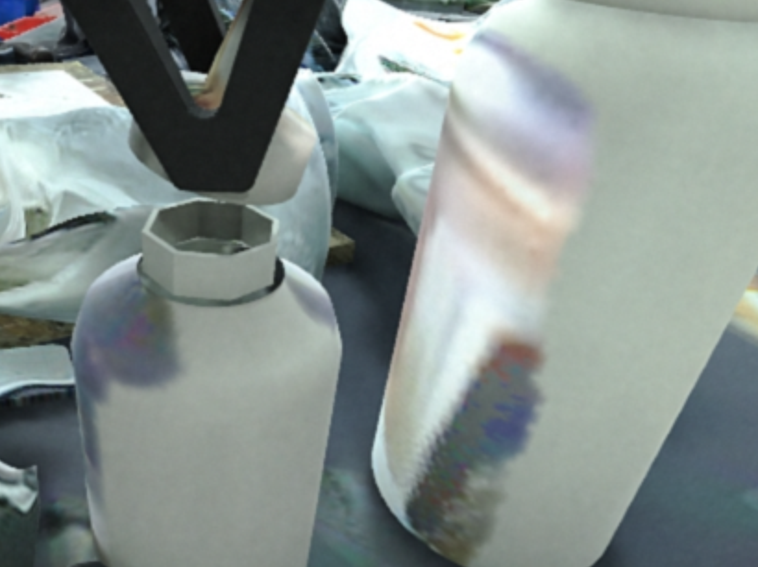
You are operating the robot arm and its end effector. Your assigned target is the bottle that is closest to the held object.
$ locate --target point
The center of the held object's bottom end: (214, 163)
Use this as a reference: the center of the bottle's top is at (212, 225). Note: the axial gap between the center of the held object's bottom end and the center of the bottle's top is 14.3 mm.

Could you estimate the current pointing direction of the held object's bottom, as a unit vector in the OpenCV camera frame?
[-0.32, 0.80, 0.51]

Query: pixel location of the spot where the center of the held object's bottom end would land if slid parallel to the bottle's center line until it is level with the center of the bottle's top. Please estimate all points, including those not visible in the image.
(213, 224)

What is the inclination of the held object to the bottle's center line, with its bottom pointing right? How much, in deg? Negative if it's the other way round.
-14

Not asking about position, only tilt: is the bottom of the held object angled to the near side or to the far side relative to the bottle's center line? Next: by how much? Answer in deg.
2° to the far side

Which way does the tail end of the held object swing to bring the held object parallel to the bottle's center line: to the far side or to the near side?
Far side
